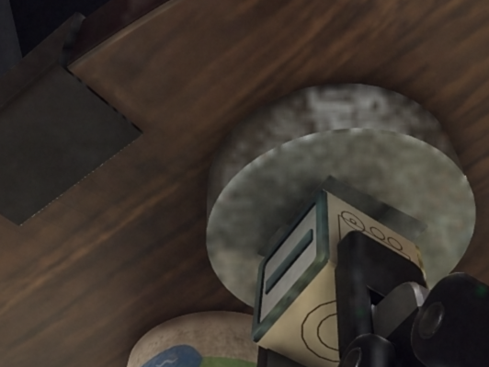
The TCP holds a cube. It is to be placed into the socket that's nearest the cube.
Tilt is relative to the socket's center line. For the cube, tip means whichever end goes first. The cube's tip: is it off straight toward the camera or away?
Away, by 10.9°.

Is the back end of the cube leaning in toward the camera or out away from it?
toward

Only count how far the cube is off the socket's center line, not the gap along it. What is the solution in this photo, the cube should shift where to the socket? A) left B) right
B

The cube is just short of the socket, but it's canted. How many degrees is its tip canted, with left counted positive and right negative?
-4.1°

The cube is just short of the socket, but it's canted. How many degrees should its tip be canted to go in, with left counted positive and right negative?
+4.1°

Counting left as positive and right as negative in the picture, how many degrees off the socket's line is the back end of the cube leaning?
4.1°
